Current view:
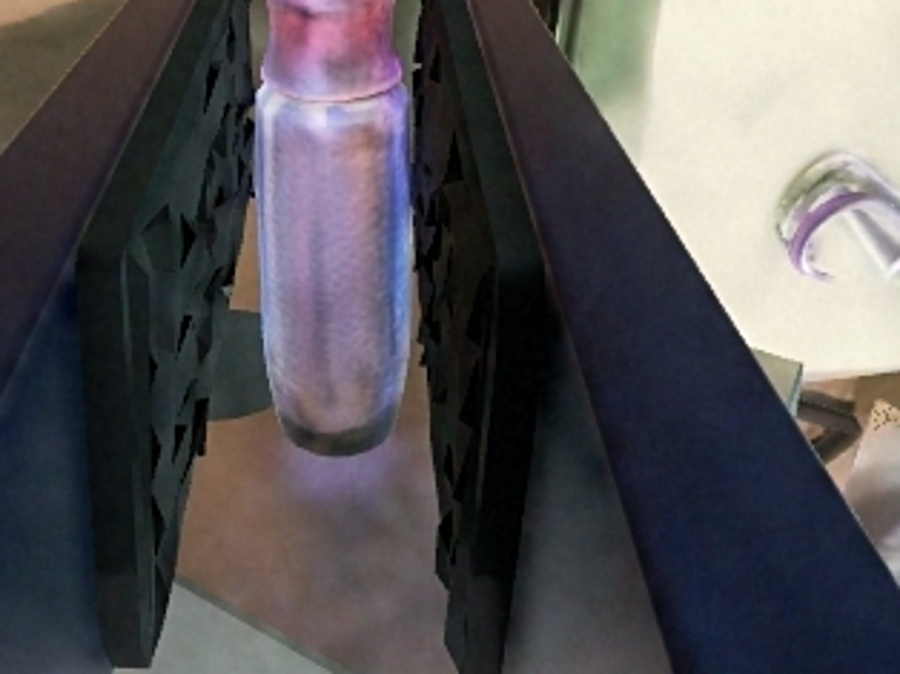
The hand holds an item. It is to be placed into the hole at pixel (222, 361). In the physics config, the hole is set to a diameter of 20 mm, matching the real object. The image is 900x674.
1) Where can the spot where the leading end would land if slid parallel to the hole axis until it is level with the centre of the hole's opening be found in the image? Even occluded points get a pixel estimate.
(338, 434)
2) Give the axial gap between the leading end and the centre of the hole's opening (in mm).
1 mm
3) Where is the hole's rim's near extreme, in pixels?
(220, 421)
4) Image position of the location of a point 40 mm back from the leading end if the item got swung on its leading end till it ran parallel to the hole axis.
(328, 67)
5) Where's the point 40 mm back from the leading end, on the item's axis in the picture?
(331, 67)
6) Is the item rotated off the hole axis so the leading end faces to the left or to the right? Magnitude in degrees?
0°
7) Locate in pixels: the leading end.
(338, 423)
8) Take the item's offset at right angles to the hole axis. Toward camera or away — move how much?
13 mm away from the camera.
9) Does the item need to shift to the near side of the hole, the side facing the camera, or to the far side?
far
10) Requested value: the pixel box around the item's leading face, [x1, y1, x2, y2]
[279, 384, 397, 467]
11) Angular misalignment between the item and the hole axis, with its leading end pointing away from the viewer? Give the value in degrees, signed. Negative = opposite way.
0
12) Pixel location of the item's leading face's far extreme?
(332, 383)
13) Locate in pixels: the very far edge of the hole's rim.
(223, 309)
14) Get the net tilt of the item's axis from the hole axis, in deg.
0°
